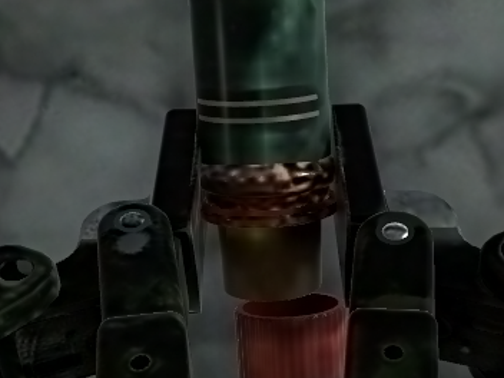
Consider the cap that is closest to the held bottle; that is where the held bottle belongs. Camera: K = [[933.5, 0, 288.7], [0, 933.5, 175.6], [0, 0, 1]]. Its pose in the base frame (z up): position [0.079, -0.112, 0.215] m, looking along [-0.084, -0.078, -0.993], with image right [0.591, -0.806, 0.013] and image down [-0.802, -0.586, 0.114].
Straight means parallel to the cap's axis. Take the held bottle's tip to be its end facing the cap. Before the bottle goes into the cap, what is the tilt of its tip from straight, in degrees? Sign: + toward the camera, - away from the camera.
-6°
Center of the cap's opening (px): (290, 304)

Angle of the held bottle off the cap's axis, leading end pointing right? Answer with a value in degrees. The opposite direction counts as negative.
0

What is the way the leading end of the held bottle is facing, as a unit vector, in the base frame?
[-0.77, -0.63, -0.10]

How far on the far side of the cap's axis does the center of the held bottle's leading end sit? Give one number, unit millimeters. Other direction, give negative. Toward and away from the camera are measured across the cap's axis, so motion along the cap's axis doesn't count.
-12

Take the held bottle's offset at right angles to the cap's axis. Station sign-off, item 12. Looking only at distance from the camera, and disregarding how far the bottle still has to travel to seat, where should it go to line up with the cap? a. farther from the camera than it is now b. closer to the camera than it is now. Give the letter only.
a

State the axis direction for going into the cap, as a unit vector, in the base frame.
[-0.77, -0.64, 0.00]
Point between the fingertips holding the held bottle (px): (267, 144)
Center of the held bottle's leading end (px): (272, 286)
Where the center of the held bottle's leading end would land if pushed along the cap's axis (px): (274, 321)
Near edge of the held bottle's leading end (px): (273, 302)
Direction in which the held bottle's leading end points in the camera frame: [0.05, 0.98, 0.21]
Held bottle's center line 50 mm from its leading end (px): (258, 26)
